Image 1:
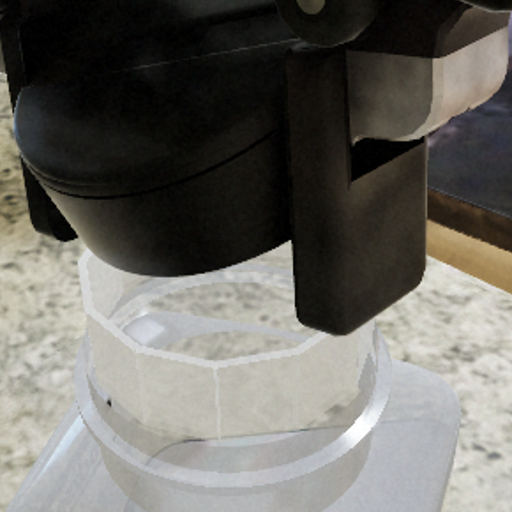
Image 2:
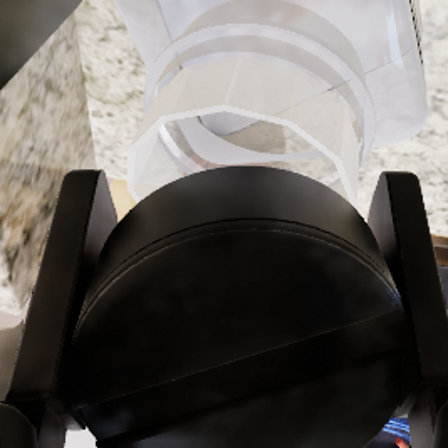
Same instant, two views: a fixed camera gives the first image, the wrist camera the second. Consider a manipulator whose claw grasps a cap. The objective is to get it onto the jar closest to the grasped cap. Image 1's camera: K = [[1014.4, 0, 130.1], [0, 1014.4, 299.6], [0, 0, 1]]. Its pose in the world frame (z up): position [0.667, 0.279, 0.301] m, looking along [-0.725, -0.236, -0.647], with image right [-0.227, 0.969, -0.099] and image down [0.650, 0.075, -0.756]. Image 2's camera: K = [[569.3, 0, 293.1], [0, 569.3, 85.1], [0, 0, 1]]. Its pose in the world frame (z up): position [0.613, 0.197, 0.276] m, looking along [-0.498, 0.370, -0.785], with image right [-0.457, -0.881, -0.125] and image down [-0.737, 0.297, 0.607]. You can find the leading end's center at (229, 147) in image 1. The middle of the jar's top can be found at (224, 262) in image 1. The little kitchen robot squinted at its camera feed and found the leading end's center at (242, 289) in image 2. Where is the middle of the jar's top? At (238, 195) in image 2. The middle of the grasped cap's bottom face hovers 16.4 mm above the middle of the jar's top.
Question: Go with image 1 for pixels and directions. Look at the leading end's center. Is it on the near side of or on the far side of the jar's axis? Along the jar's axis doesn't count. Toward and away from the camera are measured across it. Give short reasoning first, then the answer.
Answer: Image 1: leading end at (229, 147), jar at (224, 262)
Image 2: leading end at (242, 289), jar at (238, 195)
Let g be the gap along the axis, d the offset away from image 1's camera, and s the offset to the right in image 1
s ≈ 1.5 mm
In image 1 it looks 17.6 mm out along the axis: 0.78 g + 0.63 d = 17.6
In image 2 it looks 5.1 mm across the axis (right is positive): 0.78 d - 0.63 s = 5.1
Solving: g = 16.3 mm, d = 7.8 mm
Answer: Far side
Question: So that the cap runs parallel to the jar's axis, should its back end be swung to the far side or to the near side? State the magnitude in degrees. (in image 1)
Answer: 5° to the far side
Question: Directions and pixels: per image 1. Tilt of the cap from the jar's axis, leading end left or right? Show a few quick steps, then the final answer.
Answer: Leading end at (229, 147)
20 mm back along its center line: (172, 43)
If it were straight, that would be at (223, 24)
The difference has a component of 51.7 px left
At about 7.17 px/mm, that's 51.7 / 7.17 = 7.2 mm
Its back end leans asin(7.2 / 20) = 21° that way, so its leading end points right
Answer: Right
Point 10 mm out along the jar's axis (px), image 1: (222, 211)
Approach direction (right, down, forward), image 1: [0.10, 0.76, 0.65]
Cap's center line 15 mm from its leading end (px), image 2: (244, 353)
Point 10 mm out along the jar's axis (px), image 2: (228, 236)
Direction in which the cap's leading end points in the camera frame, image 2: [-0.11, -0.35, 0.93]
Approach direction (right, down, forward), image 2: [0.12, -0.61, 0.78]
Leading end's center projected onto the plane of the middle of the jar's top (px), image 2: (257, 219)
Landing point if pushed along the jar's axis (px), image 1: (232, 232)
